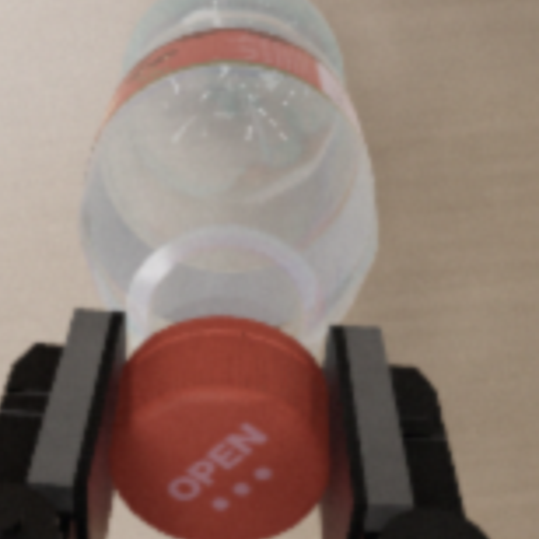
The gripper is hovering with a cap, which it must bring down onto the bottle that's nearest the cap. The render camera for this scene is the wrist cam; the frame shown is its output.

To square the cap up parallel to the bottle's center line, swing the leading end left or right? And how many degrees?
left, 1°
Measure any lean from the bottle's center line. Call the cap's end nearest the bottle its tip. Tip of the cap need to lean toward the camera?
No
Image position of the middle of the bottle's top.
(225, 320)
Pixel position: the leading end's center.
(222, 401)
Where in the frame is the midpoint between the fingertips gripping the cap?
(222, 401)
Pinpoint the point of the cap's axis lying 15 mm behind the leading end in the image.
(218, 477)
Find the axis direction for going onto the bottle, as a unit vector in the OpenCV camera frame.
[0.00, -0.45, 0.90]
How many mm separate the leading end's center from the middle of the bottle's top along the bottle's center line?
25 mm
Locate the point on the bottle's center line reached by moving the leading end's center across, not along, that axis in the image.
(223, 412)
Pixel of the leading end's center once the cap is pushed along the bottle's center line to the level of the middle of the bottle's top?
(225, 309)
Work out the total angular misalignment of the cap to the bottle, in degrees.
6°
